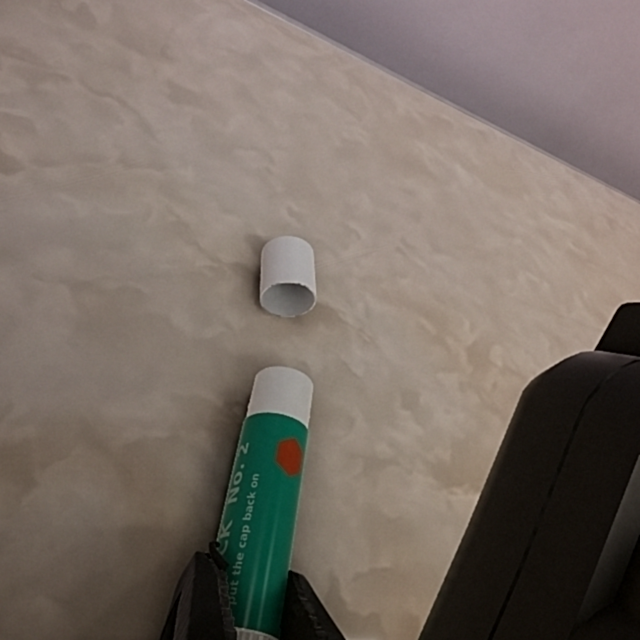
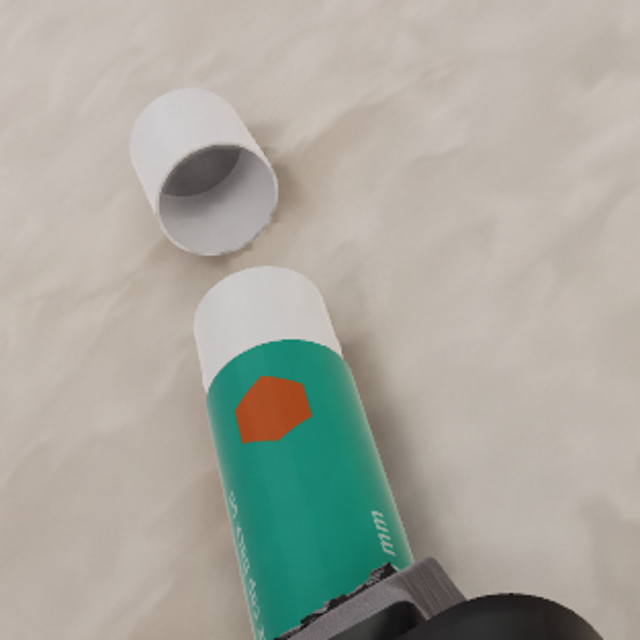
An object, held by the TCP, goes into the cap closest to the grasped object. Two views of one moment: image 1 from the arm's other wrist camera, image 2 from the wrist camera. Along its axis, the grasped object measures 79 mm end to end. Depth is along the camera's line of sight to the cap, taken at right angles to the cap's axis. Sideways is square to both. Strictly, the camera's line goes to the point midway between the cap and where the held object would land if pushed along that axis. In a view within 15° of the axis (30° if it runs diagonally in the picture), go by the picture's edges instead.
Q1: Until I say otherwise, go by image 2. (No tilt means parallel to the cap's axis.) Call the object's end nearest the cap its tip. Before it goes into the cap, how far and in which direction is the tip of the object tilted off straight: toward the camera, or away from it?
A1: 5° toward the camera

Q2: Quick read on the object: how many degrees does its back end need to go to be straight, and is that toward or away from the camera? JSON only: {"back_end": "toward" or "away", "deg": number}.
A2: {"back_end": "toward", "deg": 5}

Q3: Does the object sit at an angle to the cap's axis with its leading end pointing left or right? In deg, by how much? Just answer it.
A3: right, 8°
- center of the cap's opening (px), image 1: (288, 299)
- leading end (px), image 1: (284, 382)
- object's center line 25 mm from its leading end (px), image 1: (270, 458)
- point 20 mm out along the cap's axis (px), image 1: (288, 347)
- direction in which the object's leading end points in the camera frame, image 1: [0.11, -0.77, 0.63]
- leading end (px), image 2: (258, 317)
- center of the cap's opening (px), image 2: (217, 199)
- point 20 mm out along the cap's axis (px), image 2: (251, 261)
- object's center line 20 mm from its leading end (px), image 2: (286, 418)
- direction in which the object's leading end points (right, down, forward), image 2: [-0.15, -0.66, 0.74]
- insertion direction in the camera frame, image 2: [-0.24, -0.54, 0.81]
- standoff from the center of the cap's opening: 34 mm
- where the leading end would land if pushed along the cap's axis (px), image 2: (199, 203)
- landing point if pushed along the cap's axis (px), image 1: (283, 295)

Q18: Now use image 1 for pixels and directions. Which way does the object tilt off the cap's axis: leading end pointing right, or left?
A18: right

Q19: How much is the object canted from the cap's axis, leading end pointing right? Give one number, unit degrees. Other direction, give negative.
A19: 9

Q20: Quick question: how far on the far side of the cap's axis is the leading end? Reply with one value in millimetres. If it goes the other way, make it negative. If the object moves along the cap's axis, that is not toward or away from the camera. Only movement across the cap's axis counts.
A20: -2
